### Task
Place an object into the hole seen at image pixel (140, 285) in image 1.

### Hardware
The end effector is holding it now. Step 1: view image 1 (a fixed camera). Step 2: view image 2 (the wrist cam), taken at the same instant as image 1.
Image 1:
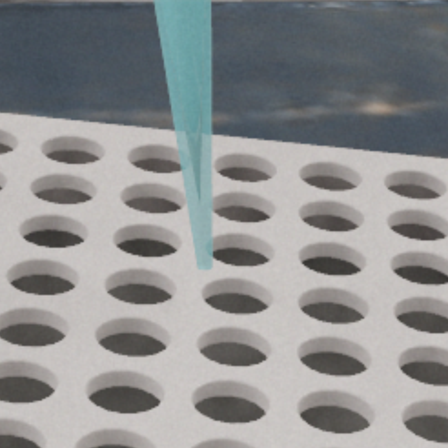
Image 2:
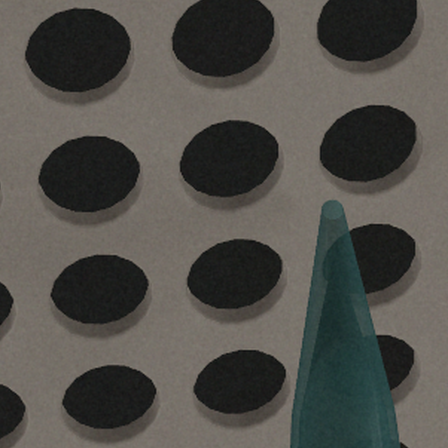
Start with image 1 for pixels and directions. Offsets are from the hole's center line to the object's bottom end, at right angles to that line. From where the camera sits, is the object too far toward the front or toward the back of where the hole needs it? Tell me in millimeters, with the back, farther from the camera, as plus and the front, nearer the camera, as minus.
-2 mm

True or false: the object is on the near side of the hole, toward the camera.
True

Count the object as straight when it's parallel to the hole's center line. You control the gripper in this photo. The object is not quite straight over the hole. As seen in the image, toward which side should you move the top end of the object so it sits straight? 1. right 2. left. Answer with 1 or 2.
1

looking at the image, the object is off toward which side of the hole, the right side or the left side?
the right side

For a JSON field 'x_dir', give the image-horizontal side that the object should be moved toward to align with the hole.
left

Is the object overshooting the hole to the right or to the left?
right

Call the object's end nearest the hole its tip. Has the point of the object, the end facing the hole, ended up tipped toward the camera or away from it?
Toward the camera
